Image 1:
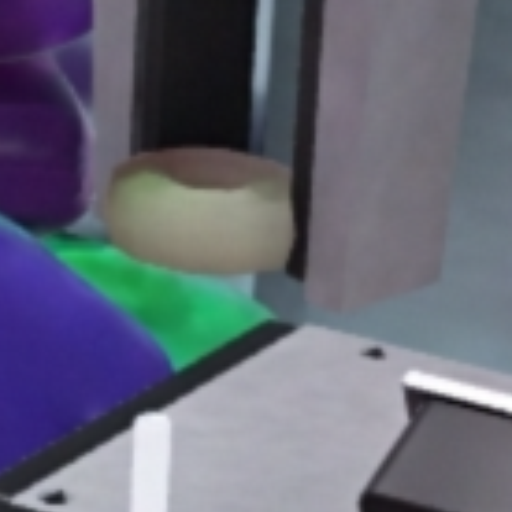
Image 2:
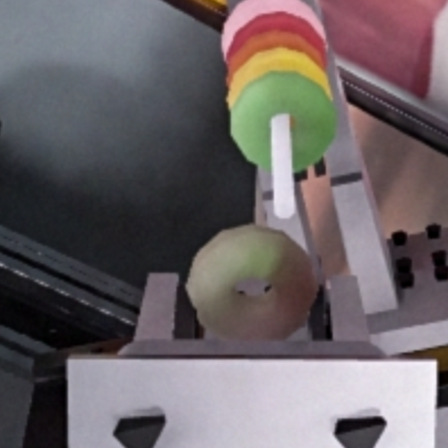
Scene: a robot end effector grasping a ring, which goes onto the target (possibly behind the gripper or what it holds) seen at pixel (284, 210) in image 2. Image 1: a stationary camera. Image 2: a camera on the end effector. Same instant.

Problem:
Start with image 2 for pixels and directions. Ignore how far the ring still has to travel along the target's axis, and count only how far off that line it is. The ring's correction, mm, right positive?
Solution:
5 mm

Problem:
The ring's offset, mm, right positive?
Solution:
-5 mm
